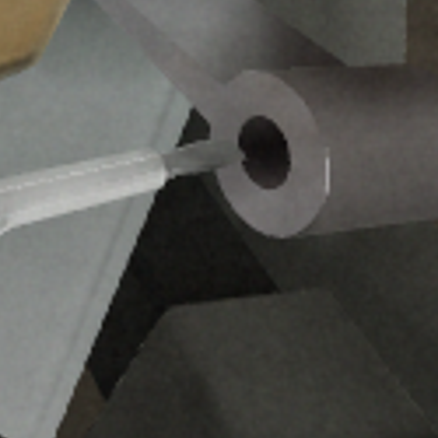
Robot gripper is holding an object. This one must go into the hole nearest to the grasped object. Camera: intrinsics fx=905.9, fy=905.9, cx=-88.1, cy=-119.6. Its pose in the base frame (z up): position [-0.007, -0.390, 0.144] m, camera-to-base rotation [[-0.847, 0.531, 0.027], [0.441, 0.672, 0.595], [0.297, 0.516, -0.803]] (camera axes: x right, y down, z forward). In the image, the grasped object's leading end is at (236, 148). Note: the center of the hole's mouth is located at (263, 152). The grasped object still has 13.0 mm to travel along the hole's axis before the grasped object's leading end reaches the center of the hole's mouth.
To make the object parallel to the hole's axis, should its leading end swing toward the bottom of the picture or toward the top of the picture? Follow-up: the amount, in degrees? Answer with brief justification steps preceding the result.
Leading end at (236, 148)
30 mm back along its center line: (79, 185)
If it were straight, that would be at (70, 162)
The difference has a component of 24.0 px toward the bottom of the picture
At about 7.41 px/mm, that's 24.0 / 7.41 = 3.2 mm
Its rear end leans asin(3.2 / 30) = 6° that way, so its leading end points toward the top of the picture
So: Down, 6°

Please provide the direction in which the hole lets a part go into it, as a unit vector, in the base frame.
[-0.75, 0.66, 0.00]

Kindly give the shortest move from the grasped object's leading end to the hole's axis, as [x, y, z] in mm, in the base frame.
[4.8, 5.4, -5.0]

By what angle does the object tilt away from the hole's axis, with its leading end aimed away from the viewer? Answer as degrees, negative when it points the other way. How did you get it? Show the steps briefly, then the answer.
Leading end at (236, 148)
30 mm back along its center line: (79, 185)
If it were straight, that would be at (70, 162)
The difference has a component of 4.5 px toward the viewer
At about 3.68 px/mm, that's 4.5 / 3.68 = 1.2 mm
Its rear end leans asin(1.2 / 30) = 2° that way, so its leading end points away from the viewer
So: 2

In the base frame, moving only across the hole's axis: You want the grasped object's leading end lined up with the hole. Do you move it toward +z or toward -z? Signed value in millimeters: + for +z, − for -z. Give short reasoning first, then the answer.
Move toward the bottom of the picture ≈ 0.9 mm, along [0.43, 0.49, 0.76]
Move away from the viewer ≈ 8.7 mm, along [0.50, 0.57, -0.65]
z: 0.9 × 0.76 + 8.7 × -0.65 = -5.0 mm
So: -5.0

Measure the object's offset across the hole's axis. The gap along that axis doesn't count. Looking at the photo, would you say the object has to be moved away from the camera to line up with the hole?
Yes

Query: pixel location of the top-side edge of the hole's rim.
(256, 115)

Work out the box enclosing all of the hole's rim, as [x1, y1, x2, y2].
[238, 115, 290, 190]

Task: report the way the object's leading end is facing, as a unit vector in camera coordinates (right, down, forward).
[0.90, -0.04, 0.44]

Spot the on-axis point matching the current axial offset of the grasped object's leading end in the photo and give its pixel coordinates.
(201, 157)

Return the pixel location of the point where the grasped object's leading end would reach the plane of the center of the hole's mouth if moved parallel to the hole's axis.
(300, 143)
